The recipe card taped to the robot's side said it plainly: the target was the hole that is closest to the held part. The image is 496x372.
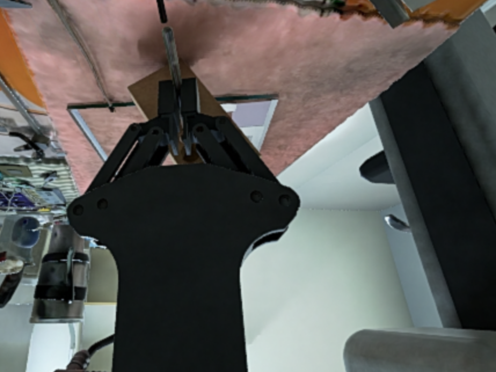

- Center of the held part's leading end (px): (187, 139)
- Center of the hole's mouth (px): (190, 152)
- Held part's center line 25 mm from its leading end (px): (182, 111)
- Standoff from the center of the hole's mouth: 0.0137 m
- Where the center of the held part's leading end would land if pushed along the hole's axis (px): (189, 149)
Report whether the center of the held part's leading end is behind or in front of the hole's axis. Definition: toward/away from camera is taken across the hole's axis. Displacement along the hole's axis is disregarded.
Behind
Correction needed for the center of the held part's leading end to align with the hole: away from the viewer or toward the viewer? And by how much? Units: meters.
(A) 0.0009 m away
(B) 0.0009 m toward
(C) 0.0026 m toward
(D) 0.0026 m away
C
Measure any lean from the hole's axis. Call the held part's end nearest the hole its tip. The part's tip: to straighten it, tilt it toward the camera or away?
Away, by 9°.
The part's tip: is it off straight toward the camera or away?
Toward, by 9°.
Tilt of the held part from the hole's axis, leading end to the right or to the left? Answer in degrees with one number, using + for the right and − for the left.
0
